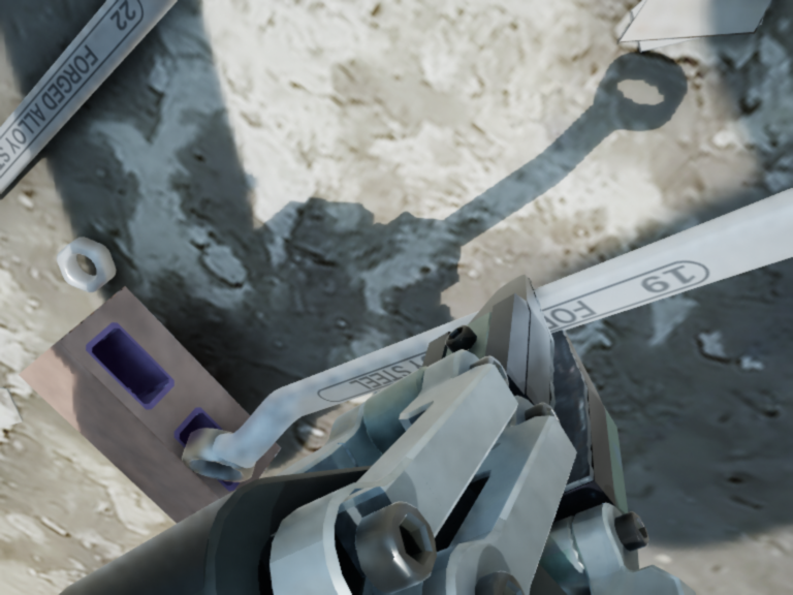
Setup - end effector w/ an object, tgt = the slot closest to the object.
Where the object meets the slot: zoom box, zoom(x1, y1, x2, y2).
zoom(110, 300, 360, 550)
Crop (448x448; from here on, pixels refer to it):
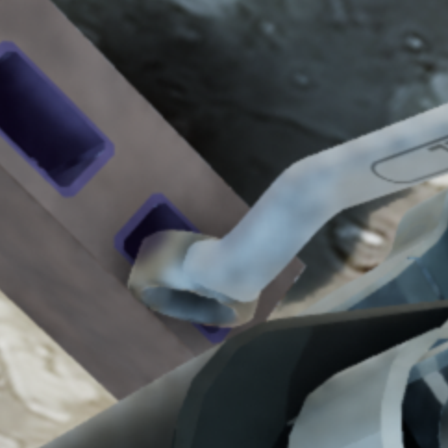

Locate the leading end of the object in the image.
[167, 288]

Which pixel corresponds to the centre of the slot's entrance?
[187, 267]

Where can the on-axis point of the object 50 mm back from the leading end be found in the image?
[297, 248]

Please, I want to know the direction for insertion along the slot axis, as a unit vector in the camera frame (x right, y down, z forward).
[-0.66, 0.31, 0.68]

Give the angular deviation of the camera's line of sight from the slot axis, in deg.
28°

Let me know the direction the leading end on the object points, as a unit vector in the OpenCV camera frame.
[-0.66, 0.31, 0.68]

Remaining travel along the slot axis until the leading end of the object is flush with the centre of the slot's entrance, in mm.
0.6 mm

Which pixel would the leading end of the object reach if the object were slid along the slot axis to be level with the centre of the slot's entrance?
[166, 288]

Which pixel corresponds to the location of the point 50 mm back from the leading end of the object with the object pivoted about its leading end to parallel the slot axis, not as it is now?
[296, 248]

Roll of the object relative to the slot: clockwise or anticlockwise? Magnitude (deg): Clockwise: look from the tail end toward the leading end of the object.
Anticlockwise, 22°

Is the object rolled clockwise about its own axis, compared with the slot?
No

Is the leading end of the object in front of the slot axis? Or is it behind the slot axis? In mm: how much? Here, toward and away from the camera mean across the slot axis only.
In front, 5.7 mm

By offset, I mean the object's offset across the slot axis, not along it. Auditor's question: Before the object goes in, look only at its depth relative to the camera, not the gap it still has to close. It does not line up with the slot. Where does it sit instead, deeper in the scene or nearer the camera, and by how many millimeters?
Nearer the camera, 5.7 mm

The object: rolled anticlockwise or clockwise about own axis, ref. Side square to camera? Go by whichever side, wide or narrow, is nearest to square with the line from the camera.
Clockwise
